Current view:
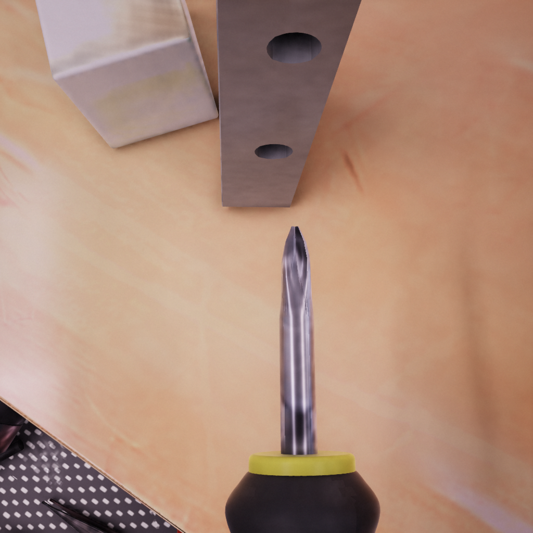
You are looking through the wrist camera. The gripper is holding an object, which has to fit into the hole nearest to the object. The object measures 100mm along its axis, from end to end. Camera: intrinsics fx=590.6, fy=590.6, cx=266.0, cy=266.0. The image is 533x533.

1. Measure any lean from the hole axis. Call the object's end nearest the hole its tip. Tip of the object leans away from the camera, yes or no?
Yes

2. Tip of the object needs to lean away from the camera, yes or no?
No

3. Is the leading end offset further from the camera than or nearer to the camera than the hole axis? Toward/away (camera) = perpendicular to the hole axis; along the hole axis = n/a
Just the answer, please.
Further

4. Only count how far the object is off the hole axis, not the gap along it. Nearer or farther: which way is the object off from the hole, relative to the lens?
Farther

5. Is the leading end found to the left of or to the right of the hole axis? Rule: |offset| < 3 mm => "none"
none

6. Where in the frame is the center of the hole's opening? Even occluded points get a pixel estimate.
(293, 48)

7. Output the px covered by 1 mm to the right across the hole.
5.6

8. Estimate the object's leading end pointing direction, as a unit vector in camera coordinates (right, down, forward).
[-0.01, -0.97, 0.24]

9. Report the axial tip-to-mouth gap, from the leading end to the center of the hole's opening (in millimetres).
32.3 mm

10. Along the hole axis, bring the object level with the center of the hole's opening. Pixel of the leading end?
(291, 57)

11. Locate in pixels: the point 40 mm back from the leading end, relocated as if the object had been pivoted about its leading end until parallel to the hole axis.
(299, 470)

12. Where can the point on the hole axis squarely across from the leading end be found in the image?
(296, 222)

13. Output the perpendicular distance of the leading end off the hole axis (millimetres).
2.7 mm
